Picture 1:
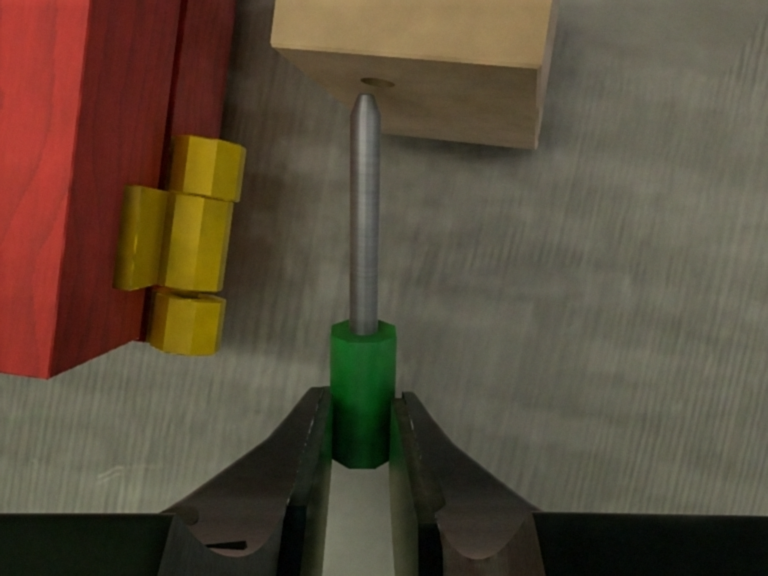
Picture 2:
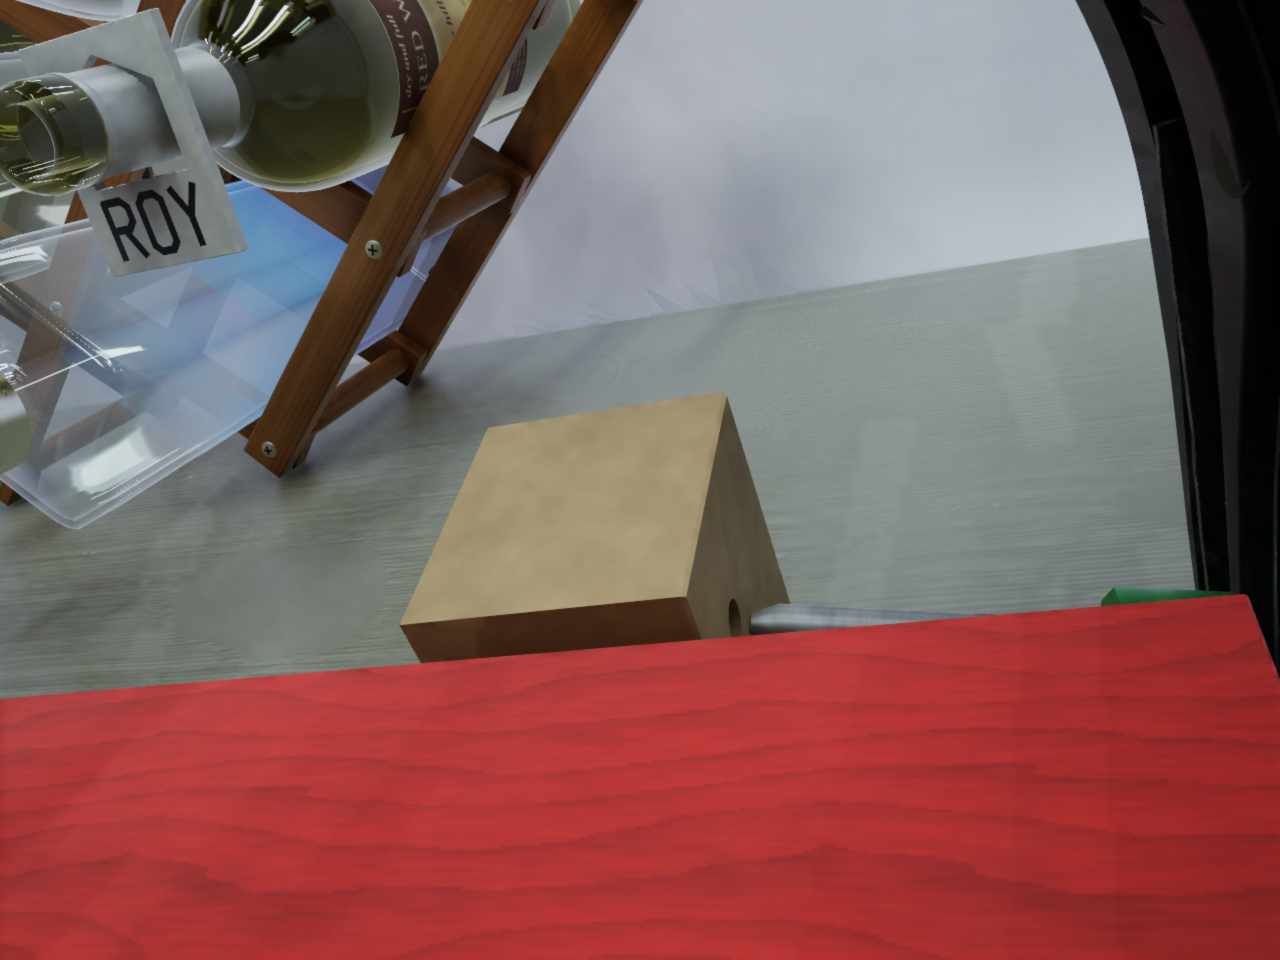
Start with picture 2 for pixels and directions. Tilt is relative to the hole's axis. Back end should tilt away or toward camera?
toward
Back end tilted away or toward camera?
away
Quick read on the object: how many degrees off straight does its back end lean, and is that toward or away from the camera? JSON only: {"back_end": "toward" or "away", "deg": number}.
{"back_end": "away", "deg": 13}
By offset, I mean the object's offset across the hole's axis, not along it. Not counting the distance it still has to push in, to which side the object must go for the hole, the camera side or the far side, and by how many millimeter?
To the far side, 2.0 mm.
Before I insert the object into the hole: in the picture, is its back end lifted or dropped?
Dropped
